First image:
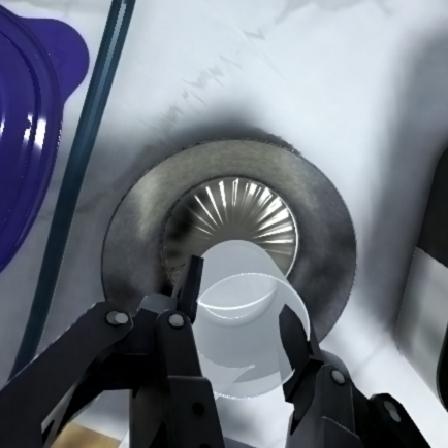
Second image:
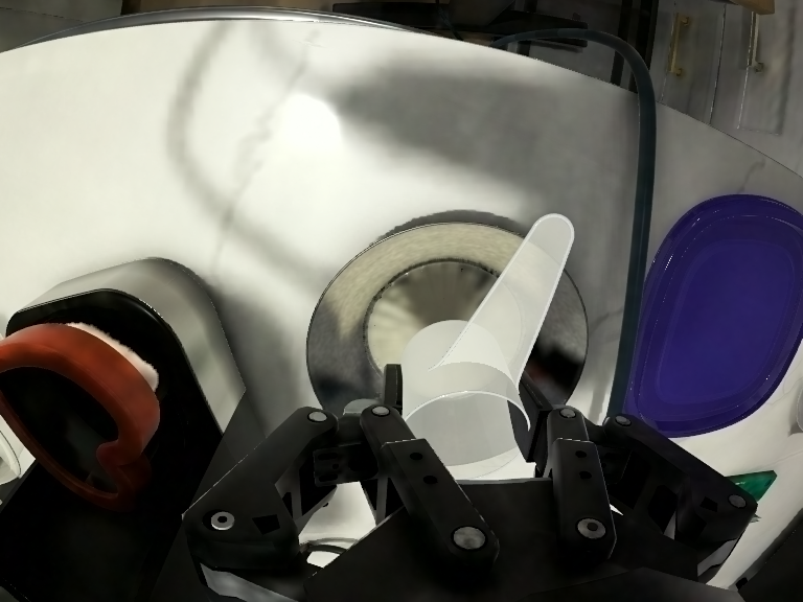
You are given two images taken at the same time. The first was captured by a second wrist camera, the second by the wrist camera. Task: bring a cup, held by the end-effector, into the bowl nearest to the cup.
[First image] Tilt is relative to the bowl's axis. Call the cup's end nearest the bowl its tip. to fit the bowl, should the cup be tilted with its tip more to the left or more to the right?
right
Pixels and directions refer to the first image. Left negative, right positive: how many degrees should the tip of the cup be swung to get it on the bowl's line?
2°
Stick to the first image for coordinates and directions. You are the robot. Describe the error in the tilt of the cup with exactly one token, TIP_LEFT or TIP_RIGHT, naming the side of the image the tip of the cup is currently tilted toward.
TIP_LEFT
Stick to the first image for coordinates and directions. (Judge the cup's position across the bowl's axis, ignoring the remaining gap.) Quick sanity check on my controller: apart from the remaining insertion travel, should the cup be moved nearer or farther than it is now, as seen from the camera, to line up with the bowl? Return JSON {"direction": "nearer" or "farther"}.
{"direction": "nearer"}
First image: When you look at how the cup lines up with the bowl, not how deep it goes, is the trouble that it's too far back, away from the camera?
Yes
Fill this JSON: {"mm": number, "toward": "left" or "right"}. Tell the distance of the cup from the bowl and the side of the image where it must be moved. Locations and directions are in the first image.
{"mm": 2, "toward": "right"}
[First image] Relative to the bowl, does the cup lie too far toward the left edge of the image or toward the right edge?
It lies too far toward the left edge.
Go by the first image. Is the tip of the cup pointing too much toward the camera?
No
